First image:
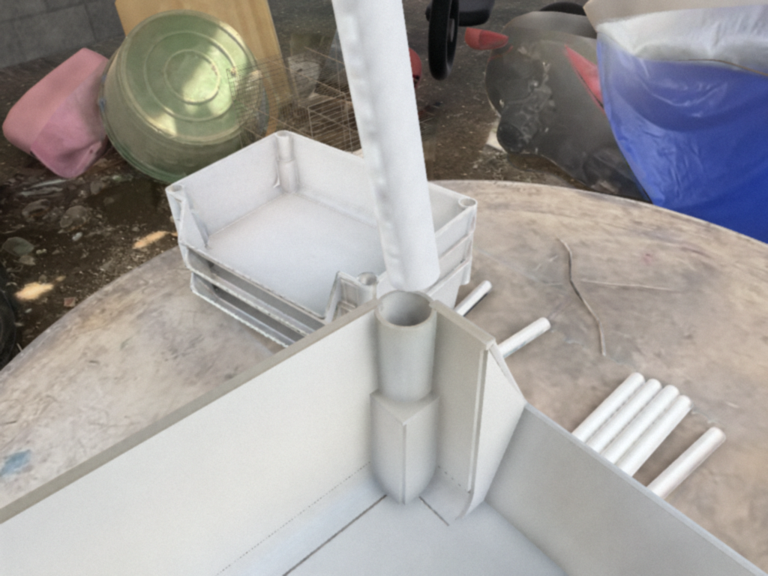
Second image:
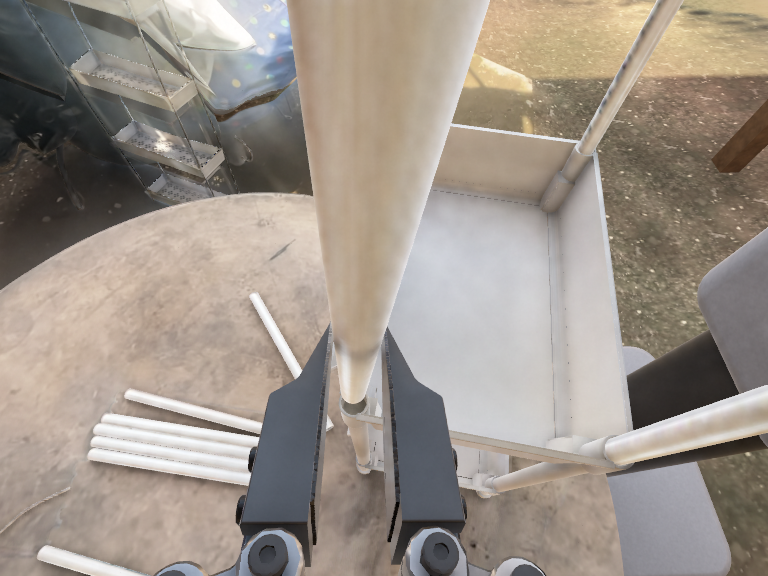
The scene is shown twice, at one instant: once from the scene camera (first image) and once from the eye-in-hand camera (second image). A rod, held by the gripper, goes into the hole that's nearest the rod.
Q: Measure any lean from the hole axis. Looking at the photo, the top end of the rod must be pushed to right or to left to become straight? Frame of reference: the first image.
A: right
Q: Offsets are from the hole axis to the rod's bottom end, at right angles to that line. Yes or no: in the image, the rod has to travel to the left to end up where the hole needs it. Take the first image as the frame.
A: Yes
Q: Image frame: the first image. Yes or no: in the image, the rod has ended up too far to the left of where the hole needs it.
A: No
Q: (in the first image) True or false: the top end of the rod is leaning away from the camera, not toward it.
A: True
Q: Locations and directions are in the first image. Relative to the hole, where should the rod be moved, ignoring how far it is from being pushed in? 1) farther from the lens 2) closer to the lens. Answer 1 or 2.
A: 1
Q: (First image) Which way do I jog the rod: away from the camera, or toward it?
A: away
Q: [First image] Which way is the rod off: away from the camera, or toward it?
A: toward
